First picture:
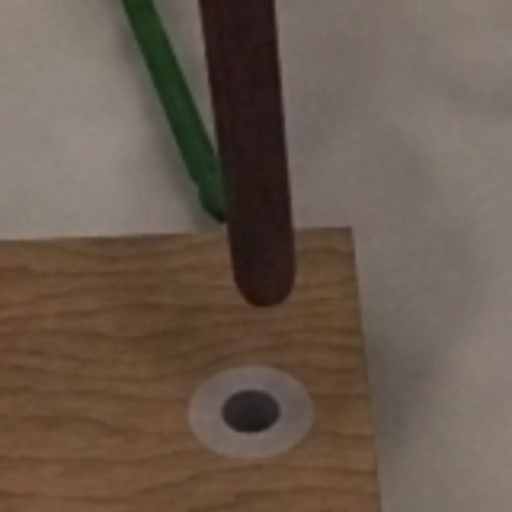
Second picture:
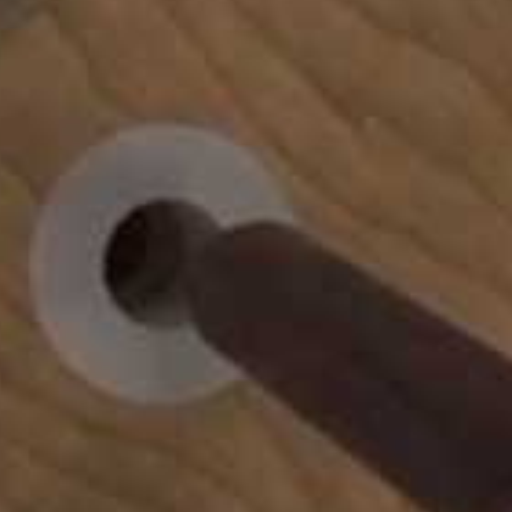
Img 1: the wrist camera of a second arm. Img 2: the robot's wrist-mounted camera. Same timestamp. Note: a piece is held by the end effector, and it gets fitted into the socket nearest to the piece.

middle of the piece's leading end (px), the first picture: (266, 292)
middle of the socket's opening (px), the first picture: (250, 411)
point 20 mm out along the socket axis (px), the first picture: (248, 331)
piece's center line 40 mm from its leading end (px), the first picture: (243, 69)
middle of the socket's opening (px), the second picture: (167, 265)
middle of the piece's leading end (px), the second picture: (241, 280)
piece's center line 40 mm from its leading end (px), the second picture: (445, 419)
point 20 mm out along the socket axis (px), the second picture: (244, 293)
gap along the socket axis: 0.0280 m
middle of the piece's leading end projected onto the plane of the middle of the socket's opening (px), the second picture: (133, 242)
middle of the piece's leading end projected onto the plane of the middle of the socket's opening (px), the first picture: (269, 407)
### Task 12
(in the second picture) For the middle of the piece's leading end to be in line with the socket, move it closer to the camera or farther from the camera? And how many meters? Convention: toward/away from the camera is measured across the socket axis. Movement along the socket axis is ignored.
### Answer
farther, 0.0035 m
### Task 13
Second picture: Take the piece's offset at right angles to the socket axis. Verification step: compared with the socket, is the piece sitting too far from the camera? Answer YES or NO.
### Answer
NO
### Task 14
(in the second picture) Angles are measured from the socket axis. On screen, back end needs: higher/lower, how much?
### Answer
Higher, 6°
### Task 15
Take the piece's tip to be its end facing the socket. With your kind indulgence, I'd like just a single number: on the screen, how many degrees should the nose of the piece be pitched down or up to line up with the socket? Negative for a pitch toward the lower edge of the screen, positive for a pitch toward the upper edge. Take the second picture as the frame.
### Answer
-6°
